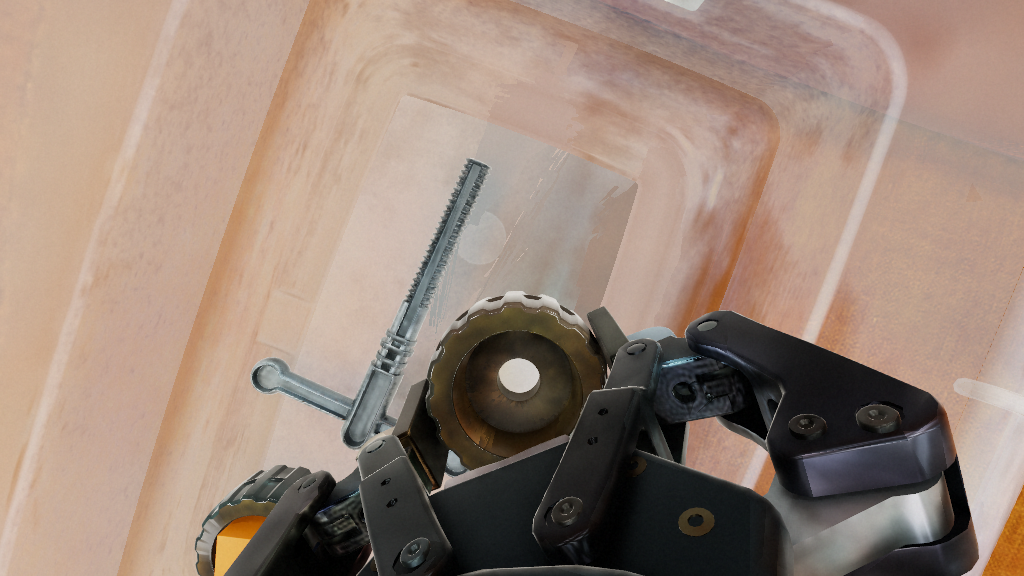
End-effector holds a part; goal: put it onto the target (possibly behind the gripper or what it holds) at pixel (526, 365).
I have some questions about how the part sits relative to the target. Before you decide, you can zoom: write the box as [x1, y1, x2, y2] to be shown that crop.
[400, 220, 650, 470]
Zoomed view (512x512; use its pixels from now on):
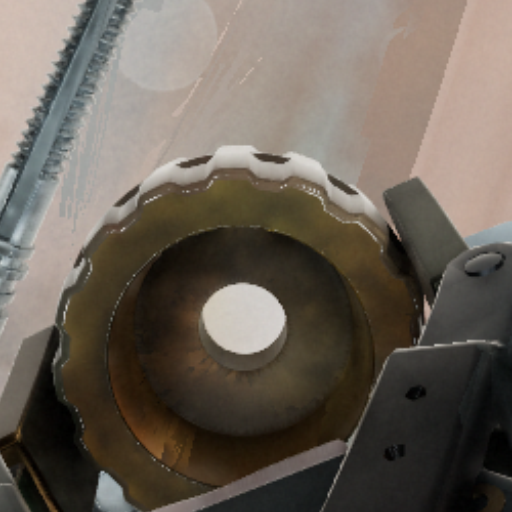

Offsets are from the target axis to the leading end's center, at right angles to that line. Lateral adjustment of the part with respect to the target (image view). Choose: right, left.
Right

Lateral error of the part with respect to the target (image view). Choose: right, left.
Left

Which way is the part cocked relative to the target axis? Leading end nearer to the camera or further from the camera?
further

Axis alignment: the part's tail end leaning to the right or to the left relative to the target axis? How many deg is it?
1.2° right

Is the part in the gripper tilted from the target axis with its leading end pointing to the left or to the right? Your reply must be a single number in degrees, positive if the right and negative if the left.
-1.2

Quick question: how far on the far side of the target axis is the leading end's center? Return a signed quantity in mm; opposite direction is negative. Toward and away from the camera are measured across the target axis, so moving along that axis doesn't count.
0.5

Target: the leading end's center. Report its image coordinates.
[244, 311]

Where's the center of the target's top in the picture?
[259, 297]

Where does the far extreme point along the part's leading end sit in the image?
[220, 473]

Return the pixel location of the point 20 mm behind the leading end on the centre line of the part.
[241, 339]

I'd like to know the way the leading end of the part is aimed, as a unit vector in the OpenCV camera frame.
[0.04, -0.05, 1.00]

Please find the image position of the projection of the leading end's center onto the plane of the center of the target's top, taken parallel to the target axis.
[246, 298]
